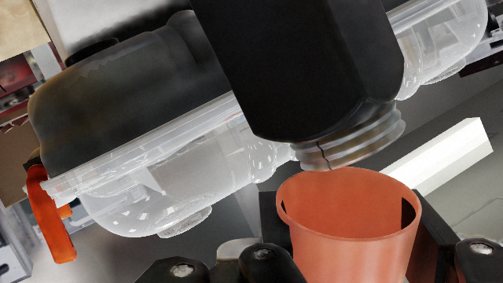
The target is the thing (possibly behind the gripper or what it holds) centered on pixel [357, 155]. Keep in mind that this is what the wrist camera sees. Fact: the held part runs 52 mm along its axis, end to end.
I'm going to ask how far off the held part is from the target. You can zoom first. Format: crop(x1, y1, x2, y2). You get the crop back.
crop(220, 73, 430, 283)
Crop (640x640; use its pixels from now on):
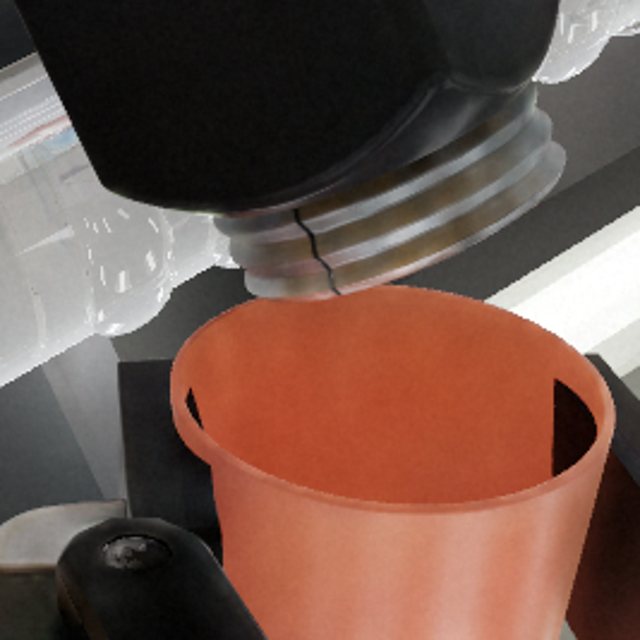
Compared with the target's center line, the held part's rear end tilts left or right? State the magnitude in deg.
24 deg left
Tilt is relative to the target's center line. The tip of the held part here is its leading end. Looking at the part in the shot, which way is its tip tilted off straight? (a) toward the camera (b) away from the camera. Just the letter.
a
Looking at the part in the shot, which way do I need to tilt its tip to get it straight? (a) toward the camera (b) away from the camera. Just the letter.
b
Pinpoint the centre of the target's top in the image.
[418, 252]
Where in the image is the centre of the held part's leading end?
[388, 378]
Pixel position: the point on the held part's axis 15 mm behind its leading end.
[380, 514]
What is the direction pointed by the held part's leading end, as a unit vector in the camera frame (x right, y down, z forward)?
[-0.02, -0.91, -0.40]
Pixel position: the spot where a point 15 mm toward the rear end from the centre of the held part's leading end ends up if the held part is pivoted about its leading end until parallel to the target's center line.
[452, 519]
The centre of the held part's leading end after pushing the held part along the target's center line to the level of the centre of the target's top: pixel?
[345, 283]
